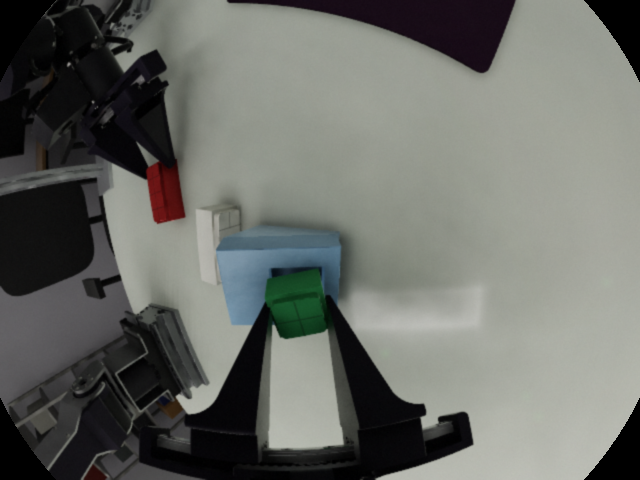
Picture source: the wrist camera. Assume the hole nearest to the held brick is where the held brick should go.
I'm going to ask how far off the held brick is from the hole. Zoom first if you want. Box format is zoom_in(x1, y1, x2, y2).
zoom_in(240, 250, 350, 360)
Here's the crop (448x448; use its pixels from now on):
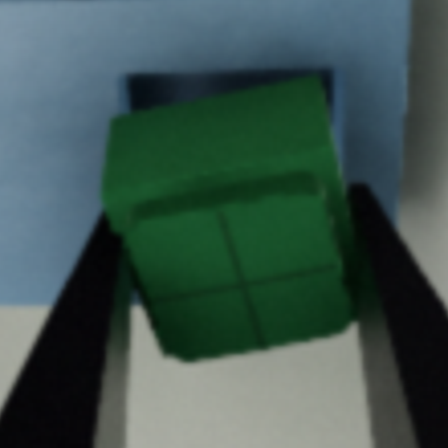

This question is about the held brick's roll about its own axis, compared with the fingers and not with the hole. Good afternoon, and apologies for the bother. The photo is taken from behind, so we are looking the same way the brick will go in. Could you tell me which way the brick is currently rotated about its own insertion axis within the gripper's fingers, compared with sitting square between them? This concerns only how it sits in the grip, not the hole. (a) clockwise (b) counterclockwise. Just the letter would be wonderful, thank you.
b

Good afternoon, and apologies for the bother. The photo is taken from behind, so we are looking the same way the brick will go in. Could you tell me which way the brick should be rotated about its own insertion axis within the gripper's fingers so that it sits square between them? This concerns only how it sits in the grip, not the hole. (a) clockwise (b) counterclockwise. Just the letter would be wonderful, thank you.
a

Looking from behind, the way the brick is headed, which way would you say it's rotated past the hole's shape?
Counterclockwise.

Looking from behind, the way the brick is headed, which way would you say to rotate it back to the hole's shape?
Clockwise.

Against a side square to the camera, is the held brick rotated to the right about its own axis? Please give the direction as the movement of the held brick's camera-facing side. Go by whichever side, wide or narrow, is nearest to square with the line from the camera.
no

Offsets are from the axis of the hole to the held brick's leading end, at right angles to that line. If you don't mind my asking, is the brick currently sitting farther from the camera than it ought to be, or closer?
closer

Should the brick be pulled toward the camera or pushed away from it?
pushed

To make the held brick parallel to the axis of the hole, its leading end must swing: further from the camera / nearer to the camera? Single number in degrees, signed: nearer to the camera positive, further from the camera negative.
0
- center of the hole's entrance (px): (234, 165)
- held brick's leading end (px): (237, 182)
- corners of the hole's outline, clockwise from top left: (116, 74), (345, 66), (340, 244), (134, 252)
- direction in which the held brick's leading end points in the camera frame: [-0.10, -0.39, 0.92]
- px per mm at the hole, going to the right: 6.3
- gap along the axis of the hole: 7 mm
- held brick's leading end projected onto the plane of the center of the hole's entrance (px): (236, 156)
